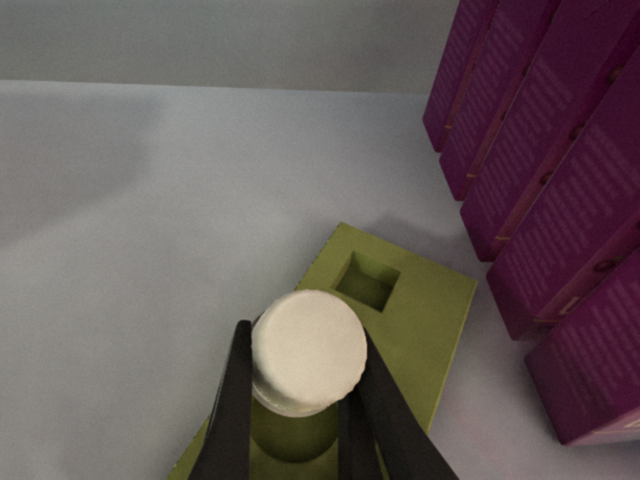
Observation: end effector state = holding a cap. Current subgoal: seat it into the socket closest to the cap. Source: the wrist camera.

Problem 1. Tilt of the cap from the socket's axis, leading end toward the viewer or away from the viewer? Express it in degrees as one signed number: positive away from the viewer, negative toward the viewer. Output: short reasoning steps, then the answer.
Leading end at (295, 357)
20 mm back along its center line: (315, 343)
If it were straight, that would be at (299, 324)
The difference has a component of 14.8 px toward the viewer
At about 3.53 px/mm, that's 14.8 / 3.53 = 4.2 mm
Its upper end leans asin(4.2 / 20) = 12° that way, so its leading end points away from the viewer
Answer: 12
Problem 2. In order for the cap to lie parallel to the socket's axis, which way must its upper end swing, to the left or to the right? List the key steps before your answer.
Leading end at (295, 357)
20 mm back along its center line: (315, 343)
If it were straight, that would be at (299, 324)
The difference has a component of 18.0 px to the right
At about 3.89 px/mm, that's 18.0 / 3.89 = 4.6 mm
Its upper end leans asin(4.6 / 20) = 13° that way, so its leading end points to the left
Answer: left
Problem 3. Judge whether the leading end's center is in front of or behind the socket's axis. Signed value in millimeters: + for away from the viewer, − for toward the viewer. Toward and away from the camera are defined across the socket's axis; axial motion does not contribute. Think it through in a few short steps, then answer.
Leading end at (295, 357), socket at (295, 409)
Gap along the axis ≈ 30.6 mm
Pushed straight in, it lands at (291, 395)
Its miss has a component of 13.5 px away from the viewer
Scale that way ≈ 2.92 px/mm
Offset = 13.5 / 2.92 = 4.6 mm
Answer: 4.6
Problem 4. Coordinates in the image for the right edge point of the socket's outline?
(344, 414)
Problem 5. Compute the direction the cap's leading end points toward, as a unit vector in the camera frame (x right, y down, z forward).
[-0.30, 0.42, 0.86]
